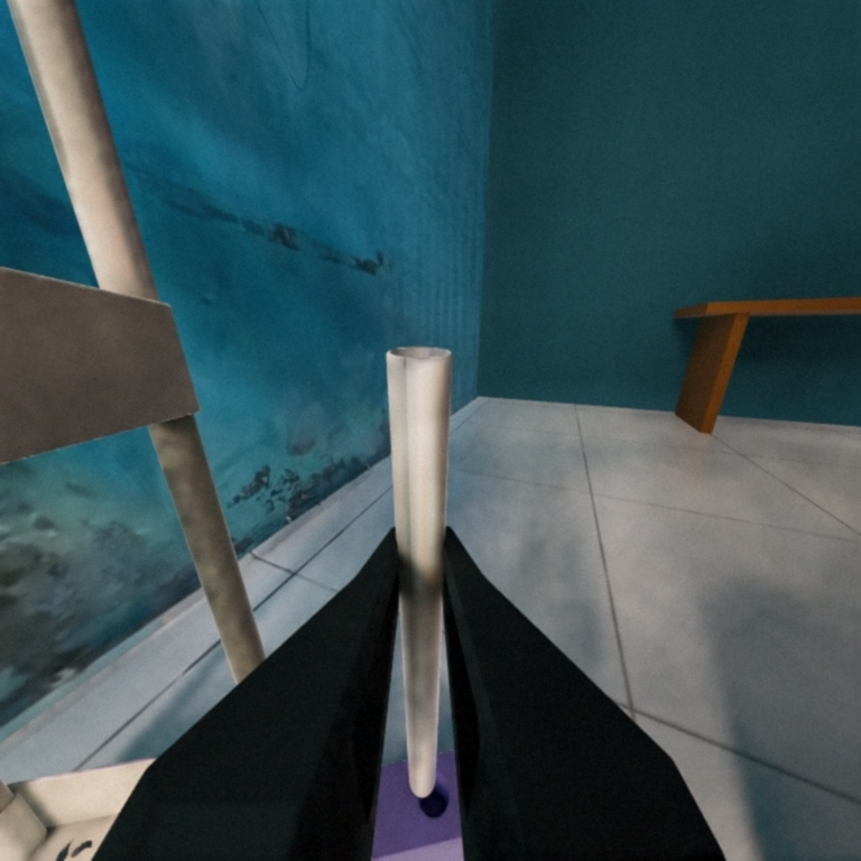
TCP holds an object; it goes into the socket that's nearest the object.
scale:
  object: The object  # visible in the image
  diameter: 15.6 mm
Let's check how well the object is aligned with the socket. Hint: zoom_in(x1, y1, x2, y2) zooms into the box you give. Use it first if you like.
zoom_in(360, 691, 530, 861)
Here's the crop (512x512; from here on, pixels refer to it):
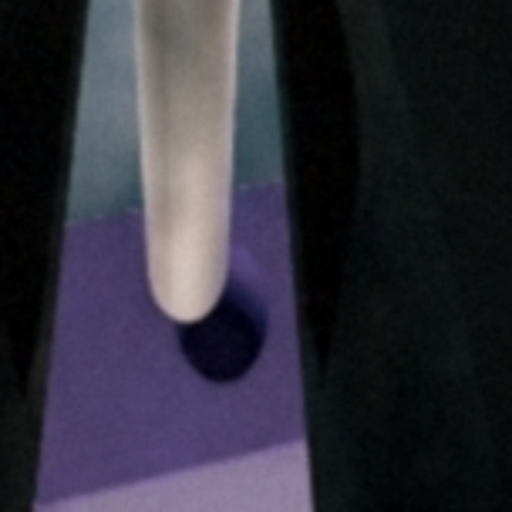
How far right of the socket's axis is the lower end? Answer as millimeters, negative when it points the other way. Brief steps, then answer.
Lower end at (187, 259), socket at (221, 307)
Gap along the axis ≈ 24.9 mm
Pushed straight in, it lands at (189, 329)
Its miss has a component of 32.5 px left
Scale that way ≈ 4.83 px/mm
Offset = 32.5 / 4.83 = 6.7 mm
So: -6.7
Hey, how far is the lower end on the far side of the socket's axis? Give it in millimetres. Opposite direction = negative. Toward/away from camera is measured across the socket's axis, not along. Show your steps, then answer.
Lower end at (187, 259), socket at (221, 307)
Gap along the axis ≈ 24.9 mm
Pushed straight in, it lands at (189, 329)
Its miss has a component of 20.6 px toward the camera
Scale that way ≈ 7.3 px/mm
Offset = 20.6 / 7.3 = 2.8 mm
So: -2.8
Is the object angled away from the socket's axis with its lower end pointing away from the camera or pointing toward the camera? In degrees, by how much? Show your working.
Lower end at (187, 259)
50 mm back along its center line: (186, 141)
If it were straight, that would be at (184, 98)
The difference has a component of 41.7 px toward the camera
At about 7.37 px/mm, that's 41.7 / 7.37 = 5.7 mm
Its tail end leans asin(5.7 / 50) = 7° that way, so its lower end points away from the camera
So: away, 7°
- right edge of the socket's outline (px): (269, 306)
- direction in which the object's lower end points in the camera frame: [-0.01, 0.91, 0.42]
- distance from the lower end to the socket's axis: 7.3 mm
